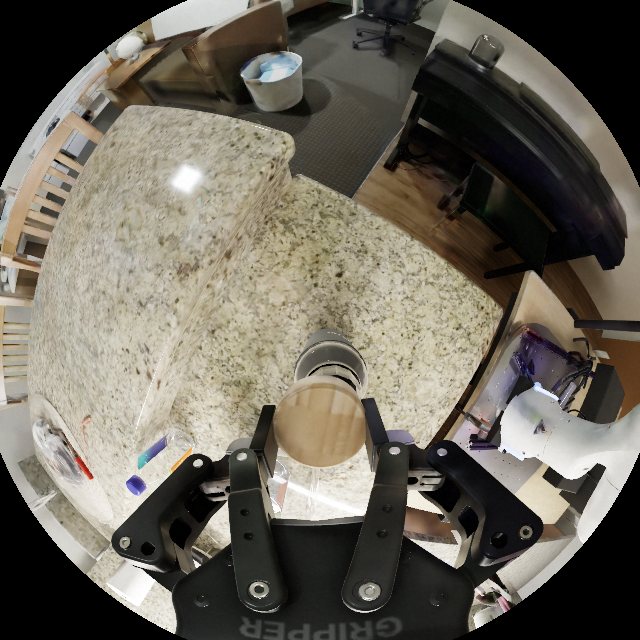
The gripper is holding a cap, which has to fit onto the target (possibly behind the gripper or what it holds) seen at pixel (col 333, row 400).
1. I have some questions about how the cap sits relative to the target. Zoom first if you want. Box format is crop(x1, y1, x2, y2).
crop(260, 360, 420, 520)
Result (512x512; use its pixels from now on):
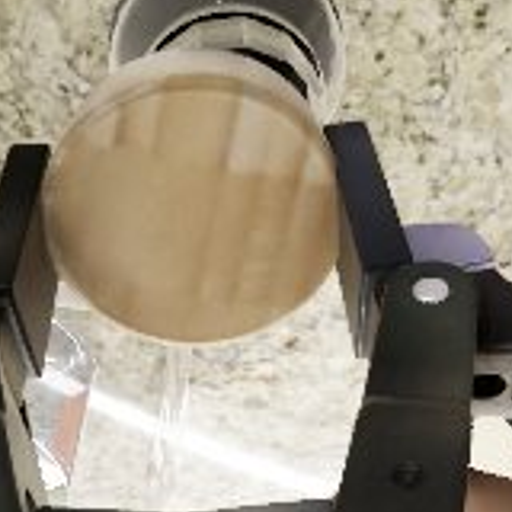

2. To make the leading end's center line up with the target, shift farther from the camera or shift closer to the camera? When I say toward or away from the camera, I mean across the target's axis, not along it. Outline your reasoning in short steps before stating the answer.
Leading end at (195, 174), target at (234, 131)
Gap along the axis ≈ 27.7 mm
Pushed straight on, it lands at (196, 122)
Its miss has a component of 10.4 px closer to the camera
Scale that way ≈ 4.16 px/mm
Offset = 10.4 / 4.16 = 2.5 mm
So: Farther

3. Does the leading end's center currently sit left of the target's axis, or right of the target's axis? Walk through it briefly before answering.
Leading end at (195, 174), target at (234, 131)
Gap along the axis ≈ 27.7 mm
Pushed straight on, it lands at (196, 122)
Its miss has a component of 37.2 px left
Scale that way ≈ 4.55 px/mm
Offset = 37.2 / 4.55 = 8.2 mm
So: Left

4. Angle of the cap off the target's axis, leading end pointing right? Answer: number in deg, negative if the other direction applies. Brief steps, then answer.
Leading end at (195, 174)
20 mm back along its center line: (193, 217)
If it were straight, that would be at (194, 224)
The difference has a component of 0.7 px left
At about 6.22 px/mm, that's 0.7 / 6.22 = 0.1 mm
Its back end leans asin(0.1 / 20) = 0° that way
So: 0

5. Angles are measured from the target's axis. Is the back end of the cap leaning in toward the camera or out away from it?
toward

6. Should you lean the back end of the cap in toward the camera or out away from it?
away
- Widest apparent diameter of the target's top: 192 px
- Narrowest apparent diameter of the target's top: 174 px
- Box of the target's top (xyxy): [138, 39, 329, 214]
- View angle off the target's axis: 22 degrees
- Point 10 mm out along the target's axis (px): (236, 148)
